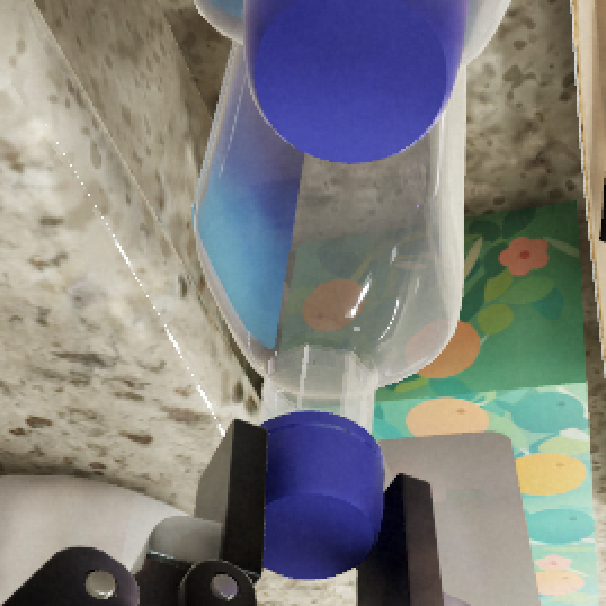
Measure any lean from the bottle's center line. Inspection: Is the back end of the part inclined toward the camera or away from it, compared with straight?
The back end is inclined 16° toward the camera.

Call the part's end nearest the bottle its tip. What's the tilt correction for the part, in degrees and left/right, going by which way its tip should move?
5° right

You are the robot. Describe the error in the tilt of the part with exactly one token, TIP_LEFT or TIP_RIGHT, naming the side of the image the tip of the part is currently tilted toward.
TIP_LEFT

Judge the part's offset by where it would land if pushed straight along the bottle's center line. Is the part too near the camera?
Yes

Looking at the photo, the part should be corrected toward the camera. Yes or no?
No
